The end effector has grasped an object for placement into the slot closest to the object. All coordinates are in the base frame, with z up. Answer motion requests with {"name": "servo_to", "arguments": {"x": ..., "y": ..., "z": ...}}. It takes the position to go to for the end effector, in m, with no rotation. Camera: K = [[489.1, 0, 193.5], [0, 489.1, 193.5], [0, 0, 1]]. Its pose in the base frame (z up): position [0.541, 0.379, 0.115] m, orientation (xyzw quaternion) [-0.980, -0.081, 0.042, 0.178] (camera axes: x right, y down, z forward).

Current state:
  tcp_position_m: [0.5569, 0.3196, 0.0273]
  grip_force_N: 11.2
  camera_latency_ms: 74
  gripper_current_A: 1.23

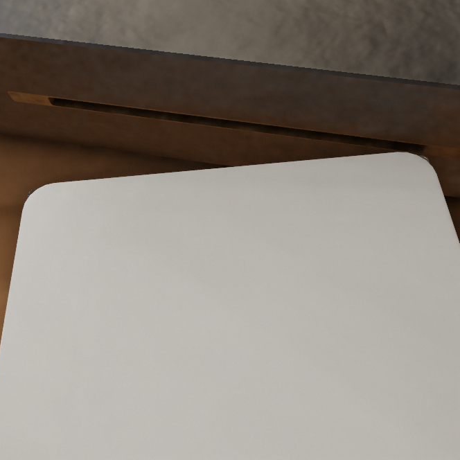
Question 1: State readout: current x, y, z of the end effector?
[0.5569, 0.3196, 0.0273]

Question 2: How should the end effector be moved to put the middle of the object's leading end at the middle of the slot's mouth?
{"name": "servo_to", "arguments": {"x": 0.5571, "y": 0.3315, "z": 0.0253}}
